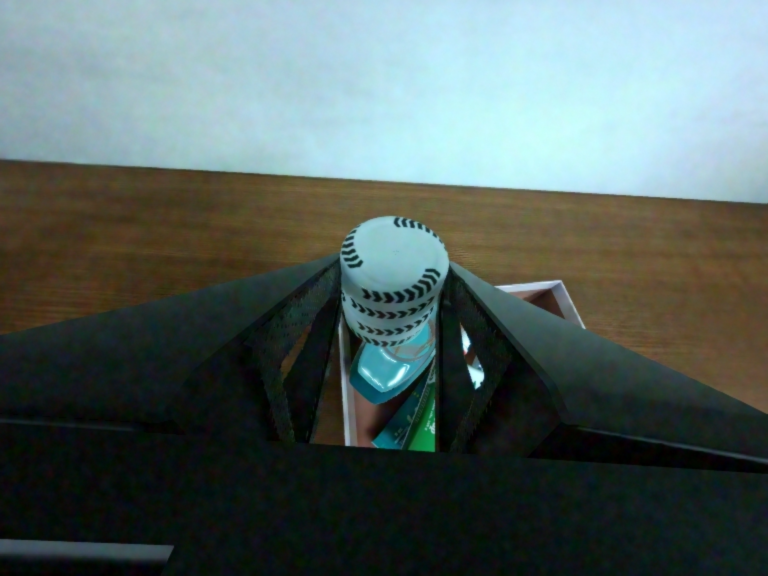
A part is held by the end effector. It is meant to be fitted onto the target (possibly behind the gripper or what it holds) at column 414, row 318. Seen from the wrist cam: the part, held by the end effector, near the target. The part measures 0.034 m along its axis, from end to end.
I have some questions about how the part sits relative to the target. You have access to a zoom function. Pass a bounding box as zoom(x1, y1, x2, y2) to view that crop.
zoom(300, 220, 470, 390)
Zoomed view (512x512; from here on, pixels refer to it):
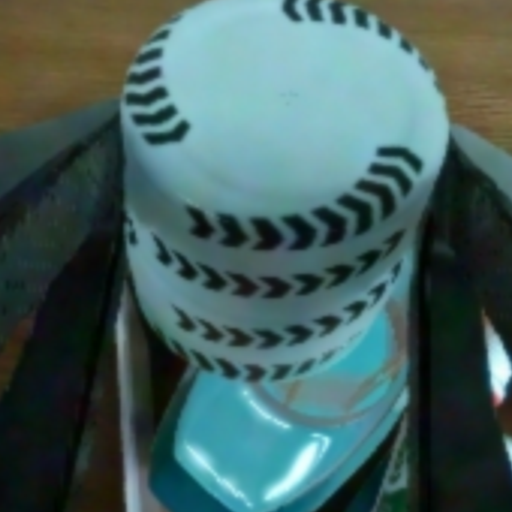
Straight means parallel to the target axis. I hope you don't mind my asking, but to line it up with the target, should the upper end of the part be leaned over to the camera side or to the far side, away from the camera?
Camera side
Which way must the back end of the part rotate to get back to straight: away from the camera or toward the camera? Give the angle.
Toward the camera, 9°
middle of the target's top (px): (344, 295)
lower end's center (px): (258, 266)
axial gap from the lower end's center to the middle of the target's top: 10.6 mm
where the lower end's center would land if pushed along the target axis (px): (255, 291)
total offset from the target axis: 12.9 mm
